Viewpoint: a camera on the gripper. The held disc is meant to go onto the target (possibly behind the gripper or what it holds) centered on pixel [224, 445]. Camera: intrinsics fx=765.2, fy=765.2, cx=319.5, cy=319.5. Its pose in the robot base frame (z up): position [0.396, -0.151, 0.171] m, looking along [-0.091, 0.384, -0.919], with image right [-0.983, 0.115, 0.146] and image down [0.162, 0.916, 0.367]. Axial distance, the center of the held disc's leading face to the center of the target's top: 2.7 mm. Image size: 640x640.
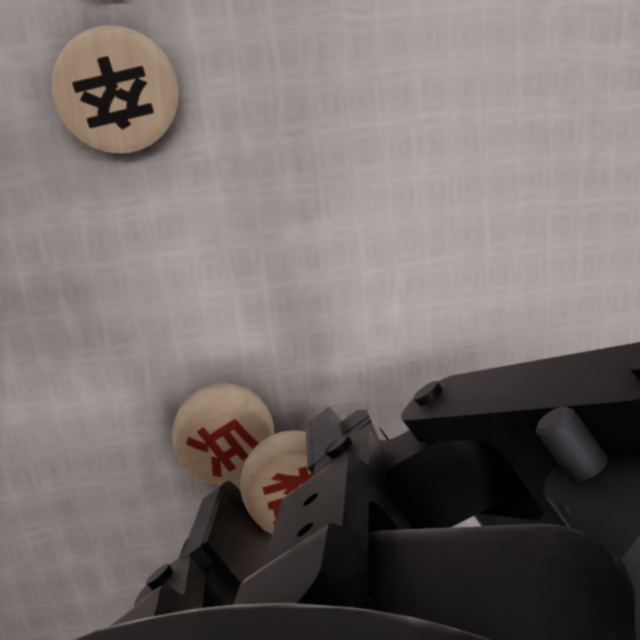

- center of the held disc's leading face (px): (290, 472)
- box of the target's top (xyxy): [175, 402, 271, 486]
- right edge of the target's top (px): (272, 438)
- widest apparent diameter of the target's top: 98 px
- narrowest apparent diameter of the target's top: 84 px
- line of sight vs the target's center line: 31°
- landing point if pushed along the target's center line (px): (289, 466)
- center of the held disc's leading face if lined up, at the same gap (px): (224, 451)
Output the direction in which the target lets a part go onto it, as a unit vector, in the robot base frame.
[0.00, 0.00, -1.00]
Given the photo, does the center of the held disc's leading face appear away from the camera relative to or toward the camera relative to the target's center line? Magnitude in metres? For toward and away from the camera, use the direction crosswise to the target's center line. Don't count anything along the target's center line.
away, 0.0085 m
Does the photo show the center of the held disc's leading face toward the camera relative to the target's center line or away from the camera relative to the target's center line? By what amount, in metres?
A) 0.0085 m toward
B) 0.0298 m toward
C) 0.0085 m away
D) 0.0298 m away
C
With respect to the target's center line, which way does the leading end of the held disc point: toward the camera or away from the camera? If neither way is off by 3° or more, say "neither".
away
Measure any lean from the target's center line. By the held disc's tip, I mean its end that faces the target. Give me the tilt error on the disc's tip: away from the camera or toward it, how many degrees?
Away from the camera, 4°
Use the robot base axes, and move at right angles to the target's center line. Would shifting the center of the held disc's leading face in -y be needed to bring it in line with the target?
yes
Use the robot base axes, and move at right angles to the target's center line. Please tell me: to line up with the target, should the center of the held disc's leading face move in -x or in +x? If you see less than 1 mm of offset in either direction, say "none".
+x
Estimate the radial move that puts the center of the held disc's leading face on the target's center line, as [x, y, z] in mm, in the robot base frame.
[14.5, -9.0, 0.0]
